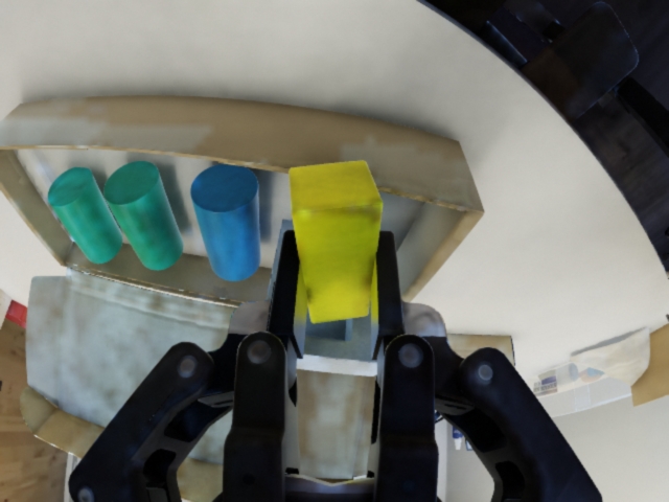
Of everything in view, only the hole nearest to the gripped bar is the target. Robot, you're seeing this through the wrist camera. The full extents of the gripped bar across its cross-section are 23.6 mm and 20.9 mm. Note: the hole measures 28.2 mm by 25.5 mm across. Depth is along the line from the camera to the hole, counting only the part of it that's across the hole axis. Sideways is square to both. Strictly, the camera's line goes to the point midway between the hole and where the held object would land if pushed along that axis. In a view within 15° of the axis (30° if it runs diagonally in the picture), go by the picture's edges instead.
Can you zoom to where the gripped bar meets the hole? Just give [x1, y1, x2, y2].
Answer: [210, 140, 450, 380]
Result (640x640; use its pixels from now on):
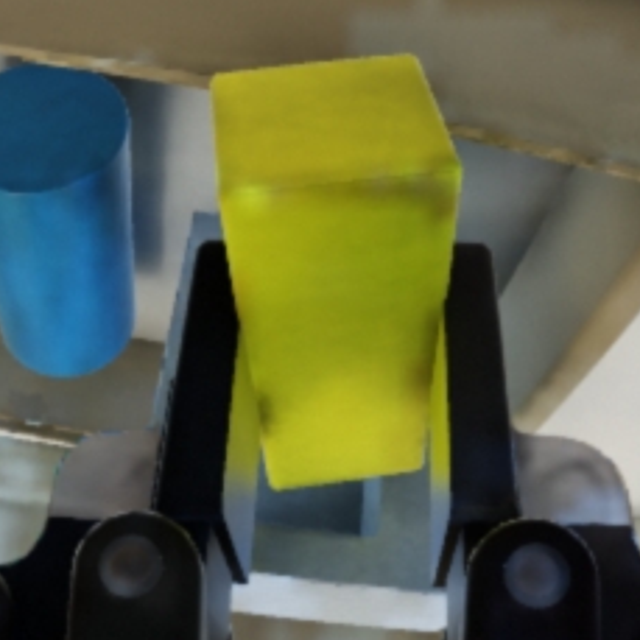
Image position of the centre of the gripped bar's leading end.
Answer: [337, 425]
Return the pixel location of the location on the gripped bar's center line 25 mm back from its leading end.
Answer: [334, 327]
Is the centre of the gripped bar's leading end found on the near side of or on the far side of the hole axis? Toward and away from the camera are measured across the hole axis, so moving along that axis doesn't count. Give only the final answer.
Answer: Far side
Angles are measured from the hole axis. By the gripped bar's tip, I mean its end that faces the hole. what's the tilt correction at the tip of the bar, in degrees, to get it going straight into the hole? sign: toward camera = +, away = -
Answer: -2.3°
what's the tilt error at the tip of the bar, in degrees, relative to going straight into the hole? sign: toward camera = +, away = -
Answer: +2.3°
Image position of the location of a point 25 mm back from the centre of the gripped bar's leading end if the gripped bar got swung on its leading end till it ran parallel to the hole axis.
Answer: [372, 347]
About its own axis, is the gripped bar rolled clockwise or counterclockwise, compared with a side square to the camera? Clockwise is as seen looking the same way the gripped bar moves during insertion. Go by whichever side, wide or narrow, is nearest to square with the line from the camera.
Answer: Counterclockwise
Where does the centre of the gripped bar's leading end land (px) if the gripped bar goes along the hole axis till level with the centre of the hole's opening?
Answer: [322, 457]
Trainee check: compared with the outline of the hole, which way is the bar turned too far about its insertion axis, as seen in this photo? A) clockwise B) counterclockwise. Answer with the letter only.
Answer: B
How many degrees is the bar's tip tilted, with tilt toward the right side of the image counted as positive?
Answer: 13.1°
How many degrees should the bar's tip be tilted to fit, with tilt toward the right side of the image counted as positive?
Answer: -13.1°
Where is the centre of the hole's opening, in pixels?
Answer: [301, 458]
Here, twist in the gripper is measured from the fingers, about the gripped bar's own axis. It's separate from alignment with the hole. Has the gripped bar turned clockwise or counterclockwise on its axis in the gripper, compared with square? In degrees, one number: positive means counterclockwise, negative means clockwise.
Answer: 10.7
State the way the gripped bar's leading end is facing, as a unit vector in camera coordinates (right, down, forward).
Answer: [0.02, 0.64, 0.76]
